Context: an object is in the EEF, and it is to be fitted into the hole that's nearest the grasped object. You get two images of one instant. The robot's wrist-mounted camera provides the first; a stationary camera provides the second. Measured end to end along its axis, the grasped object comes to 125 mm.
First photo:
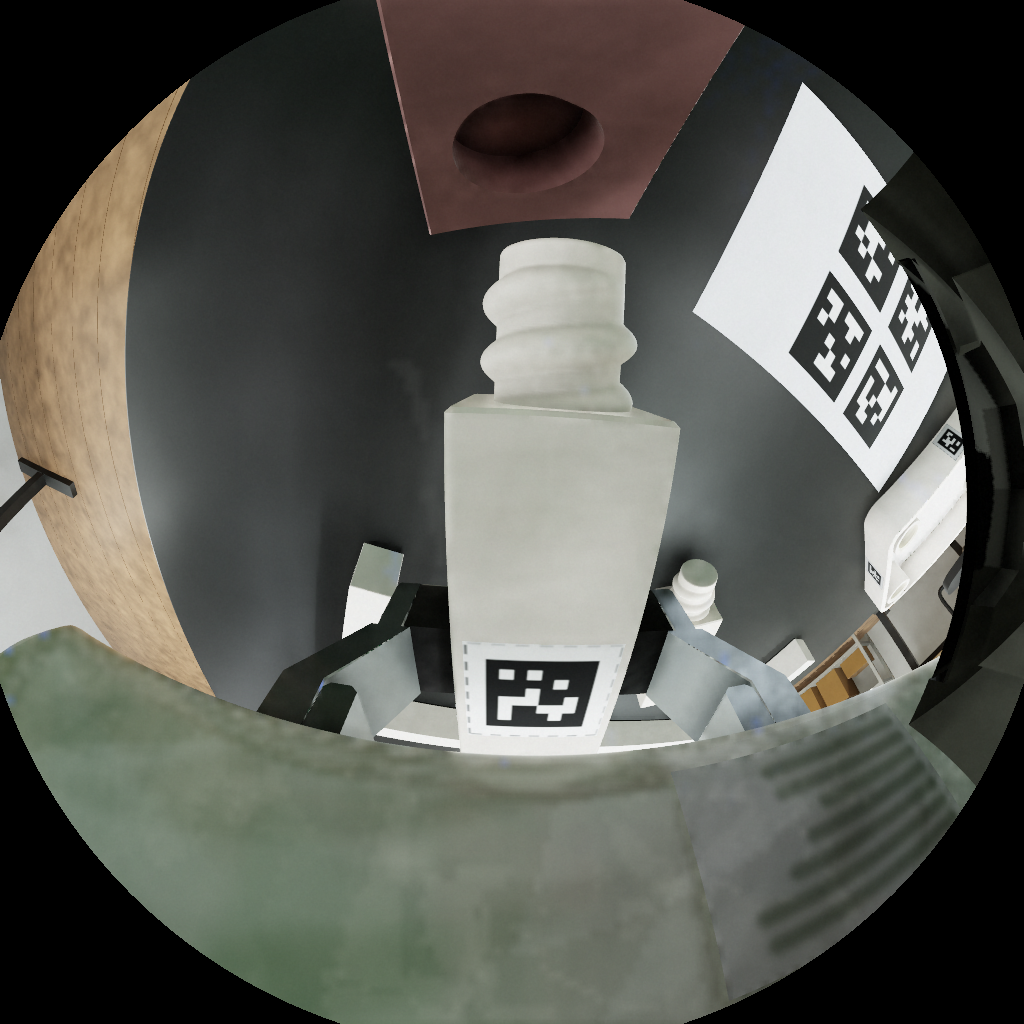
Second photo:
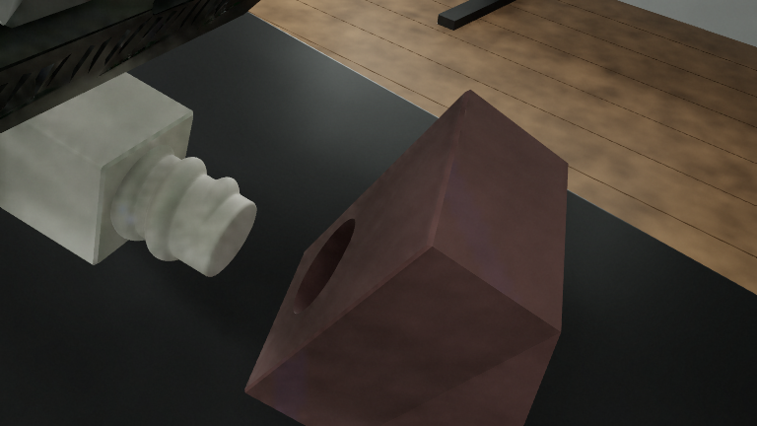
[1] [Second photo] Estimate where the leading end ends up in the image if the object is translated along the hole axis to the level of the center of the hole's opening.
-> (305, 285)
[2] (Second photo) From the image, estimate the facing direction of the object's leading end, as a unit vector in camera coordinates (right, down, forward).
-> [0.86, 0.50, -0.10]
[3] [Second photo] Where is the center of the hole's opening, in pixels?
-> (324, 265)
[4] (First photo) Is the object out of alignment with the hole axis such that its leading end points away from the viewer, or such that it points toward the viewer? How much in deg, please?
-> 12 degrees toward
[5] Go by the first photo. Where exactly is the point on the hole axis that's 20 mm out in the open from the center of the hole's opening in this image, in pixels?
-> (561, 226)
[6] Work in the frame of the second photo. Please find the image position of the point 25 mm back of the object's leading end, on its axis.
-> (146, 188)
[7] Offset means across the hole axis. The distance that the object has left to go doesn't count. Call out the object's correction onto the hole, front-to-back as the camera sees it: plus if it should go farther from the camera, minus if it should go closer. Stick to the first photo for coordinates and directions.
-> -8.2 mm
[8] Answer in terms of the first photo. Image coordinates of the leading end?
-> (562, 257)
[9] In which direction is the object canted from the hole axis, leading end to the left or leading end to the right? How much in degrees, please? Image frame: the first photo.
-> 17 degrees right
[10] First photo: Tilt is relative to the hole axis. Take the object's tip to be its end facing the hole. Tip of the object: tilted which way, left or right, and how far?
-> 17° to the right
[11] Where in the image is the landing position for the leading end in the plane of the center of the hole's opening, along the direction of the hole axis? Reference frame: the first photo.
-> (535, 176)
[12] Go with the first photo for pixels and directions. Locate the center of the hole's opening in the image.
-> (531, 146)
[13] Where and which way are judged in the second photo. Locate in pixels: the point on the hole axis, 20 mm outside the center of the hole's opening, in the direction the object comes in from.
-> (252, 220)
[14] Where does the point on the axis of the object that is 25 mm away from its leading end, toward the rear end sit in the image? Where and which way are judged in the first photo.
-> (555, 402)
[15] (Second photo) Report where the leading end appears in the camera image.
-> (233, 240)
